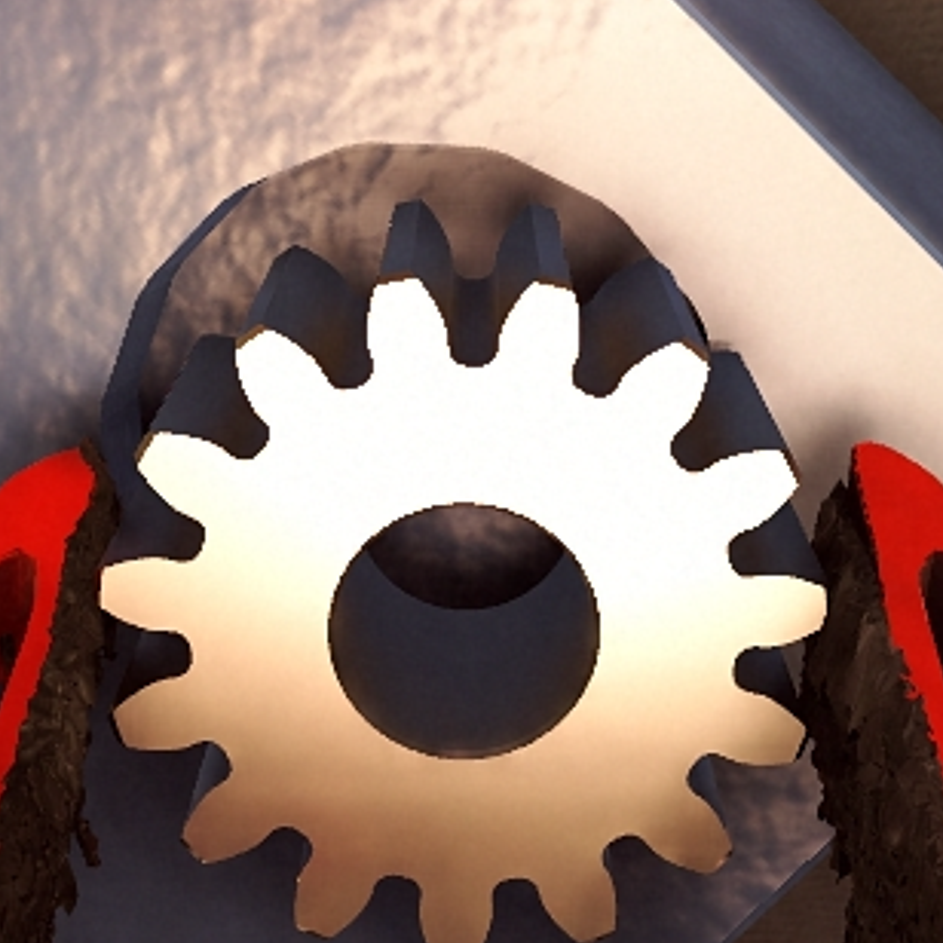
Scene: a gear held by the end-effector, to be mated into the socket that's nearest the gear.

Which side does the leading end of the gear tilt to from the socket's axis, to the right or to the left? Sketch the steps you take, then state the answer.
Leading end at x=466, y=504
20 mm back along its center line: x=464, y=602
If it were straight, that would be at x=439, y=576
The difference has a component of 25.2 px to the right
At about 16.77 px/mm, that's 25.2 / 16.77 = 1.5 mm
Its rear end leans asin(1.5 / 20) = 4° that way, so its leading end points to the left
Answer: Left

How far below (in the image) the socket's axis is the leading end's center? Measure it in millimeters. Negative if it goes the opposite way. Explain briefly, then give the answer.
Leading end at x=466, y=504, socket at x=414, y=459
Gap along the axis ≈ 4.0 mm
Pushed straight in, it lands at x=470, y=491
Its miss has a component of 31.9 px toward the bottom of the picture
Scale that way ≈ 14.0 px/mm
Offset = 31.9 / 14.0 = 2.3 mm
Answer: 2.3

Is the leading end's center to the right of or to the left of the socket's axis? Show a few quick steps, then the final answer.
Leading end at x=466, y=504, socket at x=414, y=459
Gap along the axis ≈ 4.0 mm
Pushed straight in, it lands at x=470, y=491
Its miss has a component of 56.2 px to the right
Scale that way ≈ 14.24 px/mm
Offset = 56.2 / 14.24 = 3.9 mm
Answer: Right

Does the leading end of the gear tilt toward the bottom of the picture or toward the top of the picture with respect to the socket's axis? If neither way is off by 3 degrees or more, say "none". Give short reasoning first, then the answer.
Leading end at x=466, y=504
20 mm back along its center line: x=464, y=602
If it were straight, that would be at x=439, y=576
The difference has a component of 25.6 px toward the bottom of the picture
At about 16.32 px/mm, that's 25.6 / 16.32 = 1.6 mm
Its rear end leans asin(1.6 / 20) = 5° that way, so its leading end points toward the top of the picture
Answer: Up

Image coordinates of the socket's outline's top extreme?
x=411, y=139

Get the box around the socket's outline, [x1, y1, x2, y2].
[101, 144, 729, 763]

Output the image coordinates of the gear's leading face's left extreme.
x=153, y=508

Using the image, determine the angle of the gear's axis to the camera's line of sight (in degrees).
17

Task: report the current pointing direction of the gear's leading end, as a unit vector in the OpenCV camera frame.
[-0.03, -0.25, 0.97]

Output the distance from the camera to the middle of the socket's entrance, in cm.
15.6 cm

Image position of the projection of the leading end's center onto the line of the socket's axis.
x=408, y=471
